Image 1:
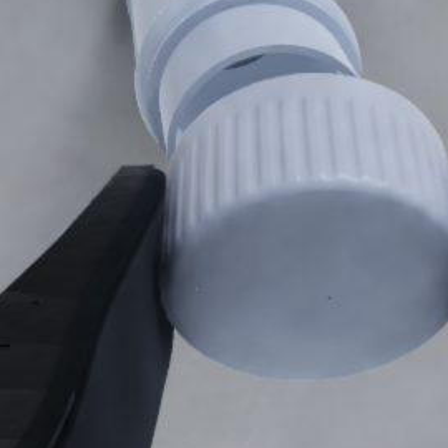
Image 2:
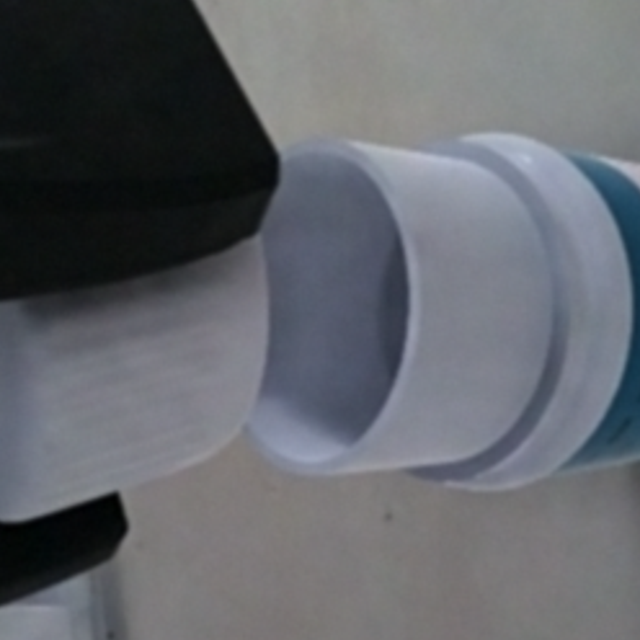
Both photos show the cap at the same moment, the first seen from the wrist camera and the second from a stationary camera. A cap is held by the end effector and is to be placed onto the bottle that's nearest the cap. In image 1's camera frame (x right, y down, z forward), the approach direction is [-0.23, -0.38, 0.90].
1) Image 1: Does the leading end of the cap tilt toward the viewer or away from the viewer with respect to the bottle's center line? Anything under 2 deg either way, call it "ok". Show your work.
Leading end at (308, 180)
10 mm back along its center line: (313, 239)
If it were straight, that would be at (325, 222)
The difference has a component of 13.0 px away from the viewer
At about 6.9 px/mm, that's 13.0 / 6.9 = 1.9 mm
Its tail end leans asin(1.9 / 10) = 11° that way, so its leading end points toward the viewer
Final answer: toward

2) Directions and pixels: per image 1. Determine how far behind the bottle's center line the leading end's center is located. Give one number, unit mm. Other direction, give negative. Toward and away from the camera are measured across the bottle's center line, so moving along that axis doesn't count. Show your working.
Image 1: leading end at (308, 180), bottle at (274, 142)
Image 2: leading end at (133, 252), bottle at (302, 305)
Let g be the gap along the axis, d the offset away from image 1's camera, and s the offset to the right in image 1
s ≈ 2.4 mm
In image 1 it looks 6.0 mm out along the axis: 0.5 g + 0.87 d - 0.02 s = 6.0
In image 2 it looks 14.1 mm out along the axis: 0.8 g - 0.51 d - 0.31 s = 14.1
Solving: g = 16.8 mm, d = -2.7 mm
Final answer: -2.7

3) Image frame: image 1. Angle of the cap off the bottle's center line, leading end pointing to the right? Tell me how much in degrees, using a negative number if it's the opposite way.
12

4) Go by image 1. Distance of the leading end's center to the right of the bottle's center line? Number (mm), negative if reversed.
2.4

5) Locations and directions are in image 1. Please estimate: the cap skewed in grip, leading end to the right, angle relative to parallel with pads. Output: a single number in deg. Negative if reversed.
-2
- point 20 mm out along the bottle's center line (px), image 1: (301, 217)
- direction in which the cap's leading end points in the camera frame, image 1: [-0.09, -0.60, 0.80]
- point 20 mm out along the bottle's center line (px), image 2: (101, 293)
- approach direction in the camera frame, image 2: [0.81, 0.17, 0.56]
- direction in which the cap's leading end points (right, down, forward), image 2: [0.75, -0.09, 0.65]
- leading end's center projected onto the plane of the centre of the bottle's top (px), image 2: (297, 267)
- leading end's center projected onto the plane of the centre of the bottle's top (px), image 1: (284, 120)
